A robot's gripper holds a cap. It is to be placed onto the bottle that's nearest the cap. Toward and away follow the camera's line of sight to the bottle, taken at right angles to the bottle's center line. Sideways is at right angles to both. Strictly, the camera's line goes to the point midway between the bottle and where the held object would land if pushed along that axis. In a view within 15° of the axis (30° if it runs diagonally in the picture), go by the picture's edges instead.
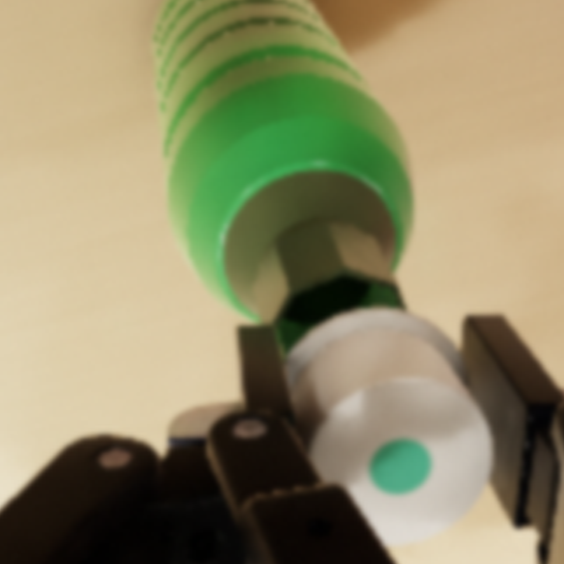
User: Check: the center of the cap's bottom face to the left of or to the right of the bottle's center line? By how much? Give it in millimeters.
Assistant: 0.8 mm right

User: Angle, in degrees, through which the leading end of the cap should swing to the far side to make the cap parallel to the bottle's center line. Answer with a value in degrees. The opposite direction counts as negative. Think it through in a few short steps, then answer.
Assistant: Leading end at [368, 401]
20 mm back along its center line: [396, 456]
If it were straight, that would be at [397, 475]
The difference has a component of 16.7 px to the near side
At about 4.57 px/mm, that's 16.7 / 4.57 = 3.7 mm
Its back end leans asin(3.7 / 20) = 11° that way, so its leading end points to the far side
Final answer: -11

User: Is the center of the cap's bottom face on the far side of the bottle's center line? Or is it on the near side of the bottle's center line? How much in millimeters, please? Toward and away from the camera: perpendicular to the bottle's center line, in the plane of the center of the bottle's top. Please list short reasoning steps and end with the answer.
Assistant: Leading end at [368, 401], bottle at [339, 334]
Gap along the axis ≈ 19.2 mm
Pushed straight on, it lands at [346, 342]
Its miss has a component of 10.1 px to the far side
Scale that way ≈ 4.18 px/mm
Offset = 10.1 / 4.18 = 2.4 mm
Final answer: 2.4 mm to the far side
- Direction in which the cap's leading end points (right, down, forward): [-0.07, -0.41, 0.91]
